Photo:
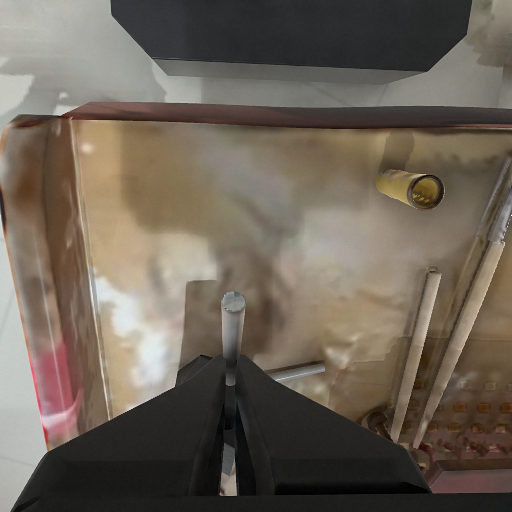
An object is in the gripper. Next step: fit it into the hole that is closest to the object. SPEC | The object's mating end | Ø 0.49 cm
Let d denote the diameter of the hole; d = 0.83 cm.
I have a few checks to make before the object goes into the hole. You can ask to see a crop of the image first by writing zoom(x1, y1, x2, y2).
zoom(140, 280, 300, 440)
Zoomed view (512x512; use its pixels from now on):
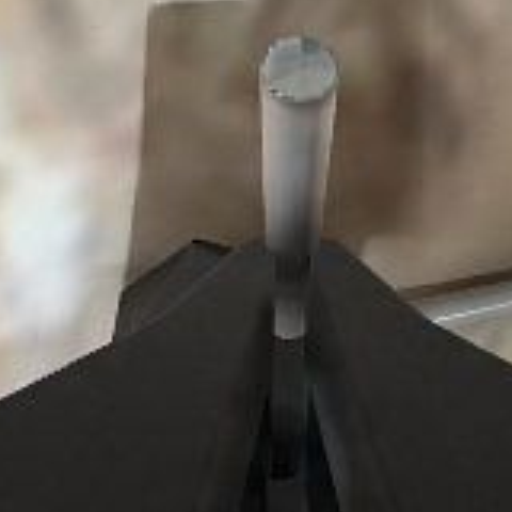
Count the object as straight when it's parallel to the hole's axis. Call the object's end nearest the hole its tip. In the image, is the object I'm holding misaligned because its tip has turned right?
Yes
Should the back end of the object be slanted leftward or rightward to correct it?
It should be slanted rightward.
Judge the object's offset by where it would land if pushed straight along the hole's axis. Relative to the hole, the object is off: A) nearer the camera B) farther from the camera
B
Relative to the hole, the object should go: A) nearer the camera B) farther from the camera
A
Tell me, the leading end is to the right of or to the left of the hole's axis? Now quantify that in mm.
1.0 mm left
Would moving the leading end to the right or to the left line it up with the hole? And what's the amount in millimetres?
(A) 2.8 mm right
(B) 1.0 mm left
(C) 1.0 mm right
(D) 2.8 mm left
C
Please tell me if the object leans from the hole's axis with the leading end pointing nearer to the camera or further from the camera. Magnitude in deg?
4° further
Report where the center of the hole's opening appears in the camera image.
(276, 441)
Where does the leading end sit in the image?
(289, 317)
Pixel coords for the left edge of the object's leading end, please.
(267, 314)
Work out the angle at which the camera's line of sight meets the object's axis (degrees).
24
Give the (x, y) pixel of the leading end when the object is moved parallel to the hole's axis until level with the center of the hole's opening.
(273, 405)
